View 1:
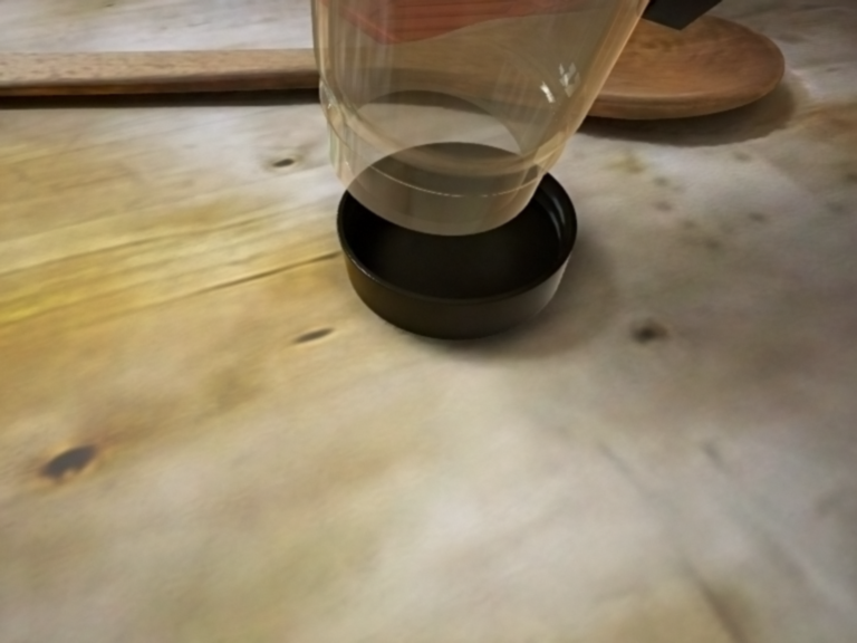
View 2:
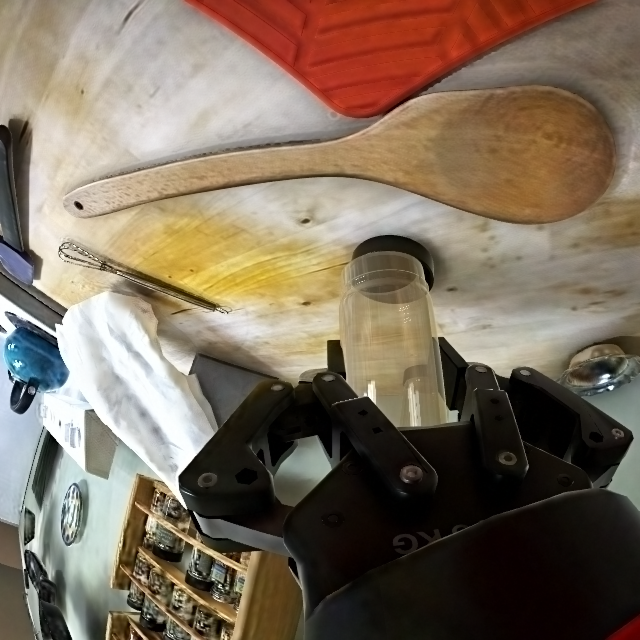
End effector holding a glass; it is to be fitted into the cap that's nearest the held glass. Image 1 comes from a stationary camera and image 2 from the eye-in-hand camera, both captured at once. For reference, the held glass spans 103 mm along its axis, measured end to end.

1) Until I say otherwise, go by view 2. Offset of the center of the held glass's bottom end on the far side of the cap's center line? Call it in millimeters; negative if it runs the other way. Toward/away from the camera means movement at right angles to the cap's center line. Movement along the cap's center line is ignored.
-11.0
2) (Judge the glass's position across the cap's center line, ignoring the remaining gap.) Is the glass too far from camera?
No
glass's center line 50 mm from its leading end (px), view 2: (391, 365)
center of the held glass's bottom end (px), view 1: (436, 151)
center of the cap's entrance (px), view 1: (455, 210)
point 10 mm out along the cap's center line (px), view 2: (389, 294)
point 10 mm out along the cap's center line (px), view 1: (458, 168)
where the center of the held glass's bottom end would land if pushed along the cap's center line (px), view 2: (383, 266)
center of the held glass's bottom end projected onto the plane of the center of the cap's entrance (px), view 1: (436, 175)
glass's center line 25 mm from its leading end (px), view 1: (464, 27)
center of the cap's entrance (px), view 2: (391, 280)
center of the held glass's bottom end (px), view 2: (382, 275)
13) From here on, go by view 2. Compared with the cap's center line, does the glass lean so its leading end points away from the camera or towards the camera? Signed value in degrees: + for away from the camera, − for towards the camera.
-7
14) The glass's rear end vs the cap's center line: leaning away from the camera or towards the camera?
away
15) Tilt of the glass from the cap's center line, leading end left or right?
left
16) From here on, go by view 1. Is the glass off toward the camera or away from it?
away
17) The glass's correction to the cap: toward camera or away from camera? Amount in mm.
Toward camera, 11.3 mm.
